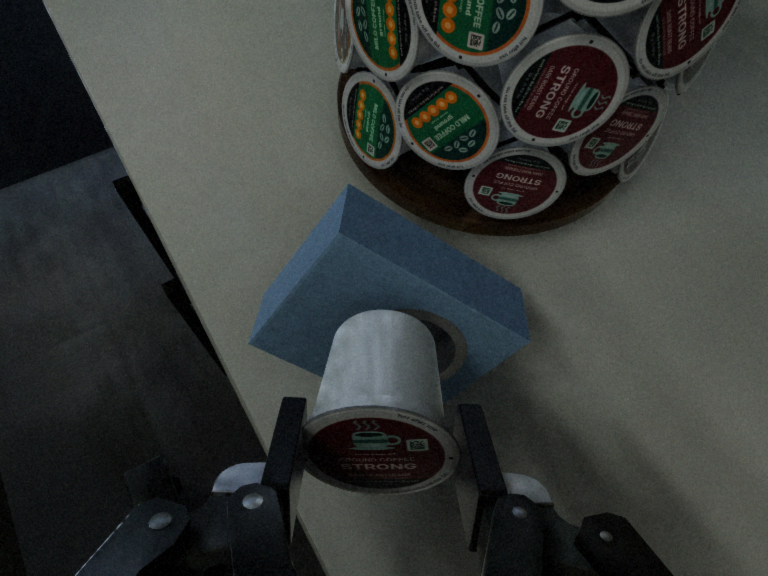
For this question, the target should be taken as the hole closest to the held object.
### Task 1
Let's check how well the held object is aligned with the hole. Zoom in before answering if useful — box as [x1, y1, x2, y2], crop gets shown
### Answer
[210, 170, 540, 500]
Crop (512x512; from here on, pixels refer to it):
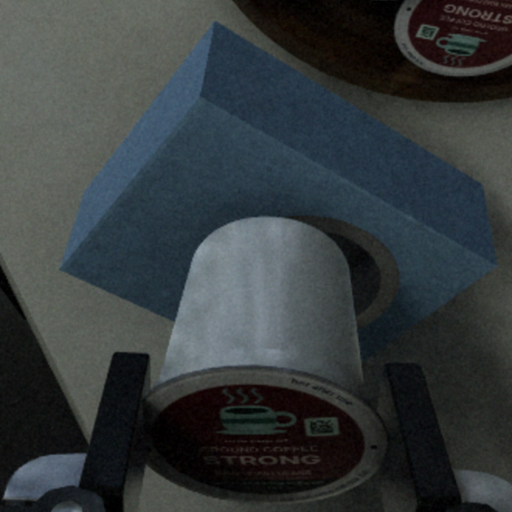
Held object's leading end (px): [270, 268]
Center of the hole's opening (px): [304, 281]
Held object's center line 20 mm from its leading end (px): [264, 339]
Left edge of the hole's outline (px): [229, 277]
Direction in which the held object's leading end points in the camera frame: [0.06, -0.69, 0.72]
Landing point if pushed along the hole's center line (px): [274, 219]

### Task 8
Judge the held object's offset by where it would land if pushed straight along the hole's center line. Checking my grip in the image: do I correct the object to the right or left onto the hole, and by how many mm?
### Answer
Right, 8.6 mm

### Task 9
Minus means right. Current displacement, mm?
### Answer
8.6 mm

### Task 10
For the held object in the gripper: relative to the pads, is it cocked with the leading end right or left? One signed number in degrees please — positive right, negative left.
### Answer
3

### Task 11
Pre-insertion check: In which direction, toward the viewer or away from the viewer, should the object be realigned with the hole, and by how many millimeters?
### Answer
Away from the viewer, 22.6 mm
